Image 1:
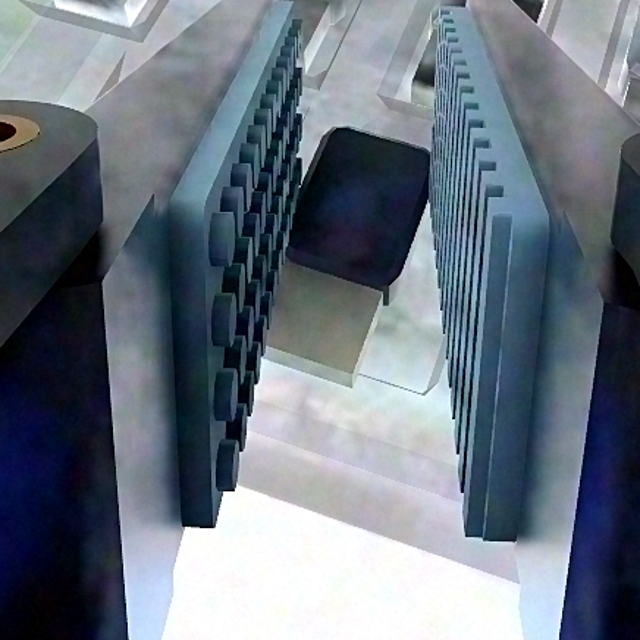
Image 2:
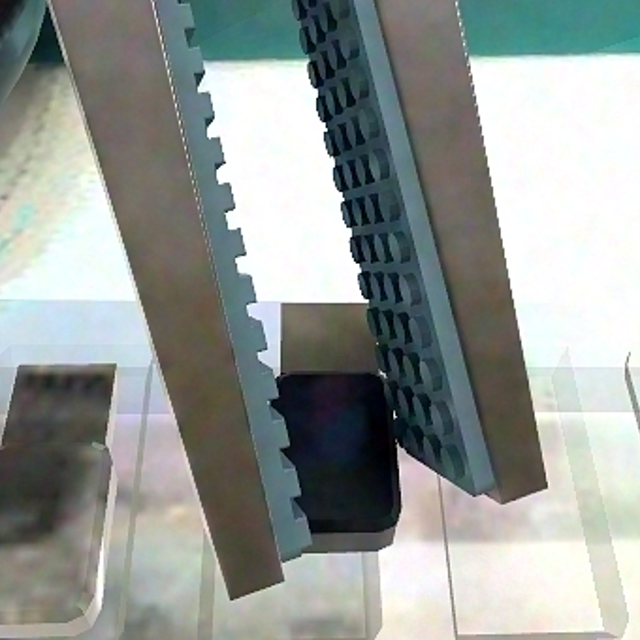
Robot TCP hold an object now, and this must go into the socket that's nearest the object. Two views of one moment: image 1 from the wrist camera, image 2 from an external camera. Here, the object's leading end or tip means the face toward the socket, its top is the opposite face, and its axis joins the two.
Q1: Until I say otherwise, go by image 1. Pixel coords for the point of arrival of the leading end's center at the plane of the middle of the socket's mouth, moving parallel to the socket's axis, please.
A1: (346, 269)

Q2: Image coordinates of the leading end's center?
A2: (346, 264)

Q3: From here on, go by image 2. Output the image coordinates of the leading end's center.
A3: (329, 431)

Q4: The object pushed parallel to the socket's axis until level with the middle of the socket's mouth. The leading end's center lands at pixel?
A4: (328, 435)

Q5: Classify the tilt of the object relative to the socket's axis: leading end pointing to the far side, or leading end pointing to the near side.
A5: Near side

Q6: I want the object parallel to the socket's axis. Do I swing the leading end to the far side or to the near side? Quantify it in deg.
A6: Far side, 4 deg

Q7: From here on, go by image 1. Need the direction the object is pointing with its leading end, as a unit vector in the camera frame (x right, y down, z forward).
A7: [0.00, 0.49, 0.87]

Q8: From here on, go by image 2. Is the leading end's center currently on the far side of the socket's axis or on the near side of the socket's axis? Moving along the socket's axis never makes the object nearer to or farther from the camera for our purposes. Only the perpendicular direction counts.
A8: Far side

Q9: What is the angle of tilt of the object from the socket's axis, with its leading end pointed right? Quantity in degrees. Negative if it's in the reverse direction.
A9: 2

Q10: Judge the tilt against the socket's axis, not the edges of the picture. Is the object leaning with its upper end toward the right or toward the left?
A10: Its upper end is leaning toward the left.

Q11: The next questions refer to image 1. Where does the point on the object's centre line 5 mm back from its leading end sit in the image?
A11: (345, 244)

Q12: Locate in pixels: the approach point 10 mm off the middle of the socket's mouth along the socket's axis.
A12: (399, 196)

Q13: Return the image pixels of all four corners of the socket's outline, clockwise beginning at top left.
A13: (366, 116), (512, 155), (433, 396), (267, 342)

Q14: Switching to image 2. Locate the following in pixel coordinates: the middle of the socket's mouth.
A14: (291, 480)

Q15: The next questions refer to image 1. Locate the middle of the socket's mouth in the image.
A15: (397, 243)

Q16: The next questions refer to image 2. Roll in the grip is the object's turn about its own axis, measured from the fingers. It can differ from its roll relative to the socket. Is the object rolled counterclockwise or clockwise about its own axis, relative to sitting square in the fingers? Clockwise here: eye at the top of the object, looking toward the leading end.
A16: Clockwise

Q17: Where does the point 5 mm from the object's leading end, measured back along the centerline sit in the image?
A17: (331, 410)

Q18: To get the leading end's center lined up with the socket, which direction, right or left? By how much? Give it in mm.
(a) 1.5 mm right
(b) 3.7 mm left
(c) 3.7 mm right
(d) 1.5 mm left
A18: b

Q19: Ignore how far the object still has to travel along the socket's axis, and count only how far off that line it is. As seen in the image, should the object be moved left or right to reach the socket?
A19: Left
